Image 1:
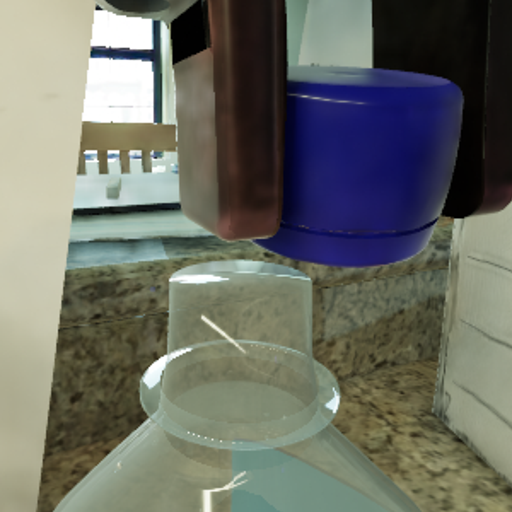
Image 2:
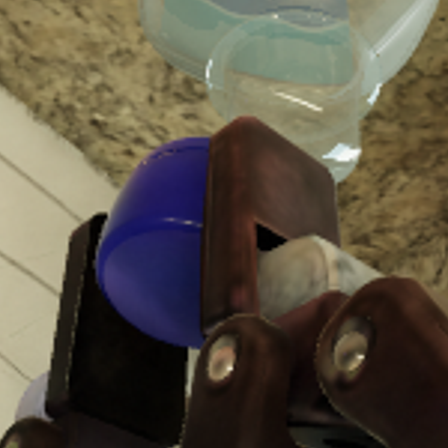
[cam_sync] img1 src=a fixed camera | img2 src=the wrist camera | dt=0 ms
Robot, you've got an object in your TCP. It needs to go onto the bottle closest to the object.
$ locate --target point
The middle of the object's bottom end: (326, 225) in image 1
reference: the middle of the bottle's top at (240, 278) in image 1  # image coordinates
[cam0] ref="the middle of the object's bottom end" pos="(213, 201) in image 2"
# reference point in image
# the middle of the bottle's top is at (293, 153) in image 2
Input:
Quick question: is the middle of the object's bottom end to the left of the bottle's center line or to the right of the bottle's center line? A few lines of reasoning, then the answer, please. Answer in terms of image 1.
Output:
Leading end at (326, 225), bottle at (240, 278)
Gap along the axis ≈ 9.6 mm
Pushed straight on, it lands at (323, 286)
Its miss has a component of 83.6 px to the right
Scale that way ≈ 6.41 px/mm
Offset = 83.6 / 6.41 = 13.0 mm
Final answer: Right
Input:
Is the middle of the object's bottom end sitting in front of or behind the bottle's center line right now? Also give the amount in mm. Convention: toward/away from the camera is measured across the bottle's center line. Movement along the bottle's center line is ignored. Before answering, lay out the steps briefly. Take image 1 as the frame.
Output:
Image 1: leading end at (326, 225), bottle at (240, 278)
Image 2: leading end at (213, 201), bottle at (293, 153)
Let g be the gap along the axis, d the offset away from image 1's camera, and s the offset to the right in image 1
s ≈ 13.0 mm
In image 1 it looks 8.1 mm out along the axis: 0.96 g + 0.29 d - 0.03 s = 8.1
In image 2 it looks 8.0 mm out along the axis: 0.74 g + 0.65 d + 0.2 s = 8.0
Solving: g = 9.7 mm, d = -2.7 mm
Final answer: 2.7 mm in front
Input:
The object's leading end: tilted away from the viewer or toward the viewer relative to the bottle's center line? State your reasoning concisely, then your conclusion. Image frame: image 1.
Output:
If it were straight, the object would be seen about 79° from end-on
It's seen about 68° from end-on
Its tail end leans 79 - 68 = 11° toward the viewer, so its leading end points away from the viewer
Final answer: Away
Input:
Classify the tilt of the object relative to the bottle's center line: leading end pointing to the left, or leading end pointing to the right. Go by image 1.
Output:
Left
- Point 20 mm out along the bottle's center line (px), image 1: (241, 153)
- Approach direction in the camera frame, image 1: [0.00, 0.98, 0.19]
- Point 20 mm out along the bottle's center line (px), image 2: (293, 245)
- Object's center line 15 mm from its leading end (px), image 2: (195, 262)
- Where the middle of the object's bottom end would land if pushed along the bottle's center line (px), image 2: (217, 159)
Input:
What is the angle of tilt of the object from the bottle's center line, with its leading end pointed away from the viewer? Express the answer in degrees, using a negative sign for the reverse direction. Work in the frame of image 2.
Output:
10
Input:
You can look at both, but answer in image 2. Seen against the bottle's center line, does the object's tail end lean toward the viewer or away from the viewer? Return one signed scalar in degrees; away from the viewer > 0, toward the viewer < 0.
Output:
-10
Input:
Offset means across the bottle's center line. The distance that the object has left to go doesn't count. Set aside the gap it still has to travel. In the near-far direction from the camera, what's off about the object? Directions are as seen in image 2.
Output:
It's too far from the camera.
